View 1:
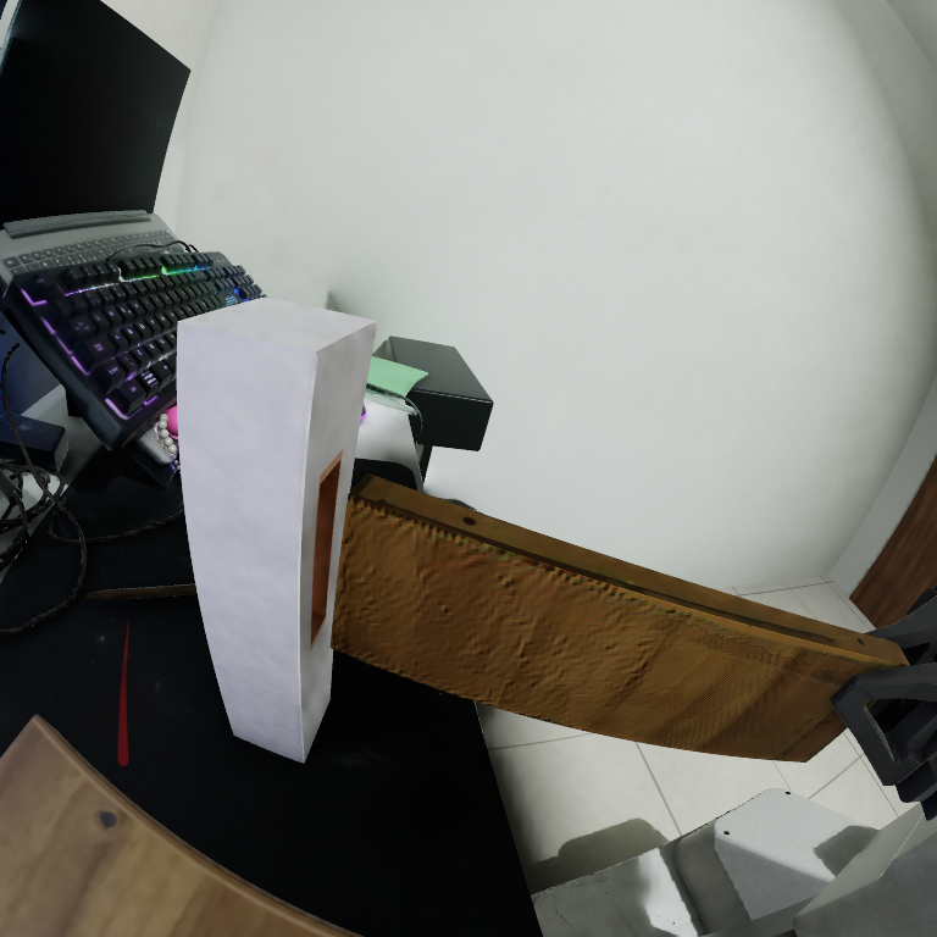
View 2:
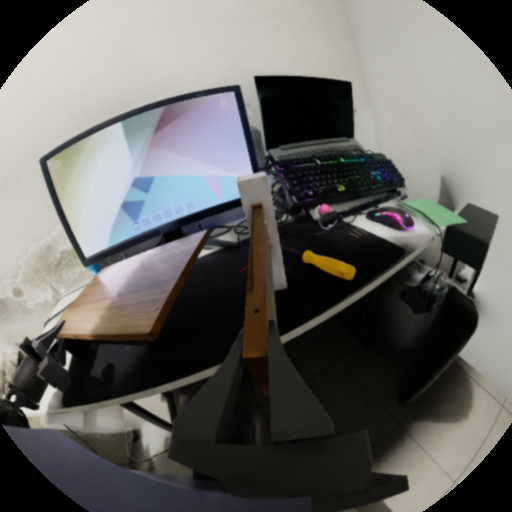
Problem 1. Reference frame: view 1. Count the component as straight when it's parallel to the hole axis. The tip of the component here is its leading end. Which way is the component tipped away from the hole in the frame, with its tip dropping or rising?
rising

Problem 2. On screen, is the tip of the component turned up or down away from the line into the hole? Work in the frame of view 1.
up

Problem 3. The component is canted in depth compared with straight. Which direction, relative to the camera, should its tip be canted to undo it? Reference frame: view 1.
Toward the camera
